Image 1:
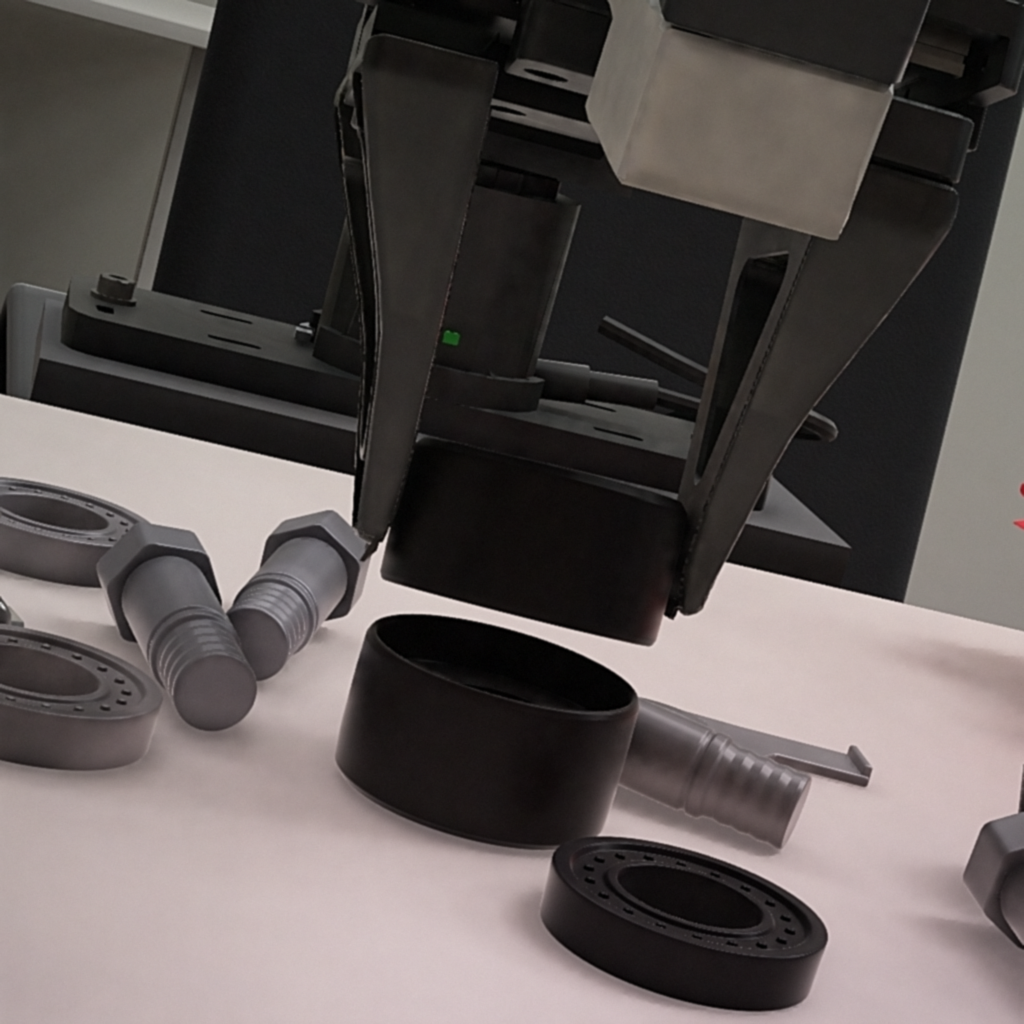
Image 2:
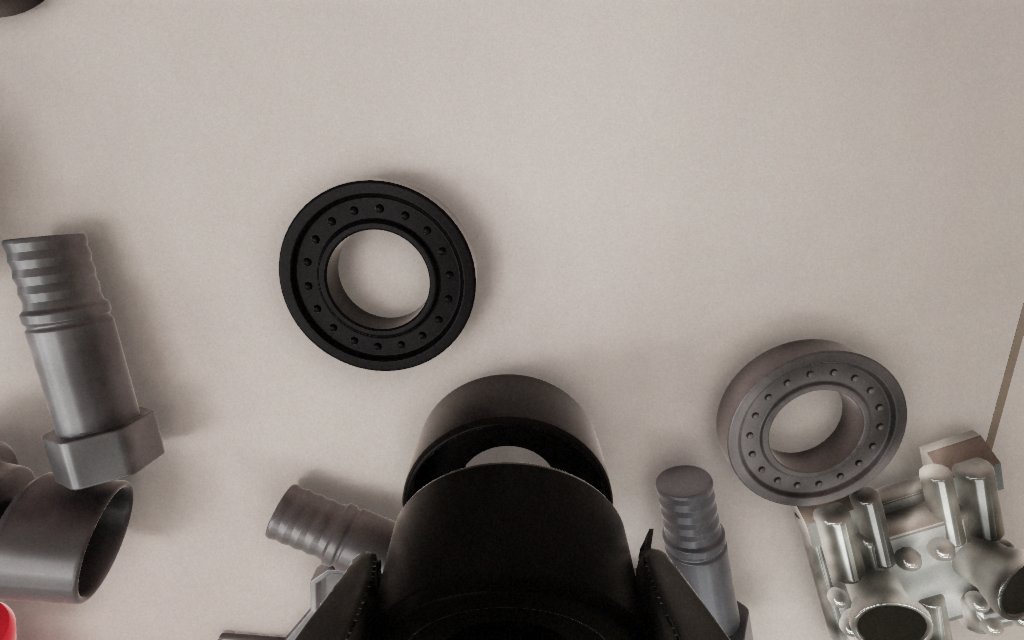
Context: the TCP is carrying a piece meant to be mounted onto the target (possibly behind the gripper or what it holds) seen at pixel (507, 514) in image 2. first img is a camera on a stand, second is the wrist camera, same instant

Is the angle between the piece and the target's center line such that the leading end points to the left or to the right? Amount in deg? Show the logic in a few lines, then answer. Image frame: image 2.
Leading end at [509, 541]
10 mm back along its center line: [508, 590]
If it were straight, that would be at [509, 581]
The difference has a component of 0.5 px to the left
At about 5.59 px/mm, that's 0.5 / 5.59 = 0.1 mm
Its back end leans asin(0.1 / 10) = 1° that way, so its leading end points to the right
Answer: Right, 1°
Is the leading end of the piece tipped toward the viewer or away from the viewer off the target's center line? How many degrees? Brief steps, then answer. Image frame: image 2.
If it were straight, the piece would be seen about 42° from end-on
It's seen about 54° from end-on
Its back end leans 54 - 42 = 12° away from the viewer, so its leading end points toward the viewer
Answer: Toward, 12°
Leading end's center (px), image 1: [516, 613]
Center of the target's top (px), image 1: [504, 661]
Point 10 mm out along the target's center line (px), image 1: [521, 601]
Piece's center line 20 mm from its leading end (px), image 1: [547, 490]
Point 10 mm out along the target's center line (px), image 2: [507, 549]
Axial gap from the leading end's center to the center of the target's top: 8.0 mm
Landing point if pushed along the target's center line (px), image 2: [509, 513]
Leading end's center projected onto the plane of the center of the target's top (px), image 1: [502, 660]
